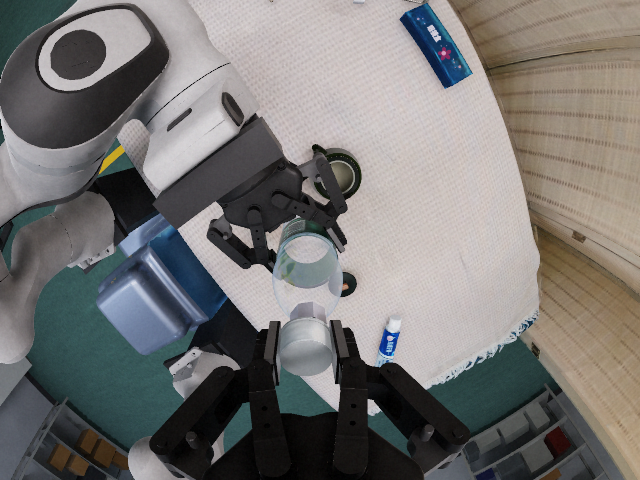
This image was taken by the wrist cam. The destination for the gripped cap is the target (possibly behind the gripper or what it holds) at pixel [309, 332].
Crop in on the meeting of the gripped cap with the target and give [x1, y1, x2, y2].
[250, 280, 350, 380]
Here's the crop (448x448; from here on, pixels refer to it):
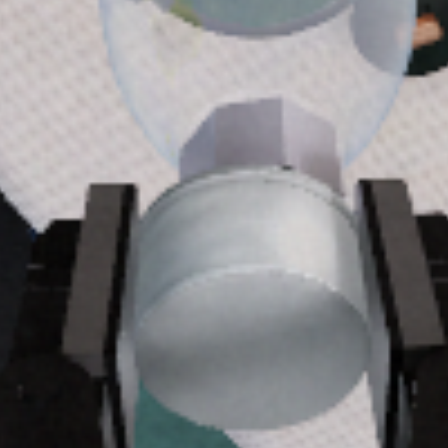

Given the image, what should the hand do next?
Shift the gripped cap 2.6 mm right and 1.5 mm to the far side. Then slide it straight on.

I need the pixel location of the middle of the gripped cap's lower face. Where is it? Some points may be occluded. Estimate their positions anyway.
[248, 254]

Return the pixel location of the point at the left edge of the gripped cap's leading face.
[131, 256]

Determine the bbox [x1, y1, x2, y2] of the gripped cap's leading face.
[131, 162, 364, 335]

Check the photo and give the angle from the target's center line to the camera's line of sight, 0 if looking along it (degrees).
39.9°

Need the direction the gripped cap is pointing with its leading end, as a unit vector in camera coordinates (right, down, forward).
[-0.06, -0.37, 0.93]

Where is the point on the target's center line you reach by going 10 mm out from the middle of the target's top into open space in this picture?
[266, 277]

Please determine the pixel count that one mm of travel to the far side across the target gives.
5.0

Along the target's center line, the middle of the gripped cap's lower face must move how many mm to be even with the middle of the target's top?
6.5 mm

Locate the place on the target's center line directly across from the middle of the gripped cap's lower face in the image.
[266, 261]

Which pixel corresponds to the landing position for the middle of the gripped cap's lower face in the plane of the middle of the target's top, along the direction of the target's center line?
[247, 226]
